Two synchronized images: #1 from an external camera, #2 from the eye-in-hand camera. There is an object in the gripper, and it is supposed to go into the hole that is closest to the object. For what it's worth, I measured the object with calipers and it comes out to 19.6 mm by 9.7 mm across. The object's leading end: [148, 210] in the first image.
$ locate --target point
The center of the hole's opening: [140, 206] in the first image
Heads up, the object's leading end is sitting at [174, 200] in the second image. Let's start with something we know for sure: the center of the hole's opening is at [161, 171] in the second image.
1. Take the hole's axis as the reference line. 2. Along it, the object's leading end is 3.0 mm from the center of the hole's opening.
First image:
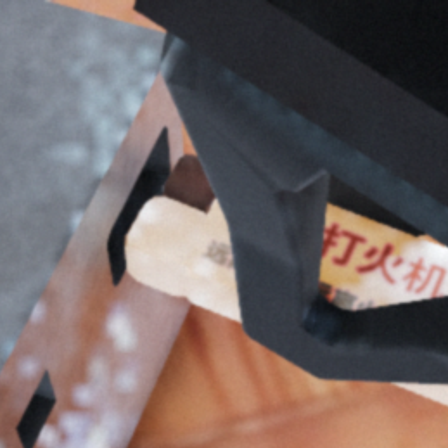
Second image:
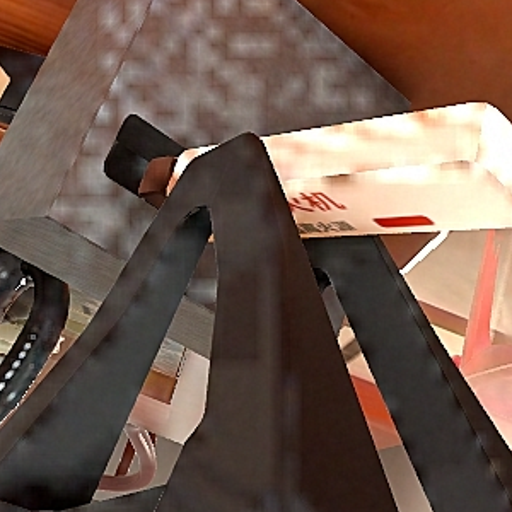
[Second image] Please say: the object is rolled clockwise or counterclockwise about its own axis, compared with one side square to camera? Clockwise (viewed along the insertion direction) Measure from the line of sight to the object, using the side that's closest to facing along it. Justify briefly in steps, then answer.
Across its leading end, its midline runs from [166, 222] to [182, 178]
Square to the camera, that would run from [176, 225] to [171, 175]
So it's rolled about 32° clockwise
=> Clockwise
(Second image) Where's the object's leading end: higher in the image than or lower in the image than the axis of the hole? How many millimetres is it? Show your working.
Leading end at [174, 200], hole at [161, 171]
Gap along the axis ≈ 3.0 mm
Pushed straight in, it lands at [165, 201]
Its miss has a component of 29.6 px down in the image
Scale that way ≈ 5.17 px/mm
Offset = 29.6 / 5.17 = 5.7 mm
=> Lower, 5.7 mm
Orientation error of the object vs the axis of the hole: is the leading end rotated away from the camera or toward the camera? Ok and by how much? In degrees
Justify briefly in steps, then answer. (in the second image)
Leading end at [174, 200]
50 mm back along its center line: [384, 178]
If it were straight, that would be at [367, 183]
The difference has a component of 18.3 px away from the camera
At about 4.51 px/mm, that's 18.3 / 4.51 = 4.1 mm
Its rear end leans asin(4.1 / 50) = 5° that way, so its leading end points toward the camera
=> Toward, 5 degrees
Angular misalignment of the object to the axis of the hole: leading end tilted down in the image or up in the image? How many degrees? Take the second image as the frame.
0 degrees
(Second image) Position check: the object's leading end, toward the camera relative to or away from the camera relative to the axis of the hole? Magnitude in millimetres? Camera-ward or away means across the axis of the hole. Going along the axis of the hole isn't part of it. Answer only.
Away, 0.2 mm
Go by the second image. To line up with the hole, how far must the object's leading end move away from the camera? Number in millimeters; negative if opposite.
-0.2
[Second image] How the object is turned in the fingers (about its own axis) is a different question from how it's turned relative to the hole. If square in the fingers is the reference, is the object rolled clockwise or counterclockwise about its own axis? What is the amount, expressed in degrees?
Counterclockwise, 1 degree
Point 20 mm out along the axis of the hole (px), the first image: [264, 243]
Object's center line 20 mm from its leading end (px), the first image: [273, 259]
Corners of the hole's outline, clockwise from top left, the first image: [167, 120], [171, 176], [114, 292], [105, 240]
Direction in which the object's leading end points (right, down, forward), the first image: [-0.92, -0.37, 0.14]
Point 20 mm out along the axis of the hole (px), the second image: [225, 163]
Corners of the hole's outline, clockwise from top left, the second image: [129, 109], [217, 171], [193, 231], [99, 172]
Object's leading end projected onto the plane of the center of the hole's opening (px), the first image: [129, 204]
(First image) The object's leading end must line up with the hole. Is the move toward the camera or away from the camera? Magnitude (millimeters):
Away, 5.7 mm
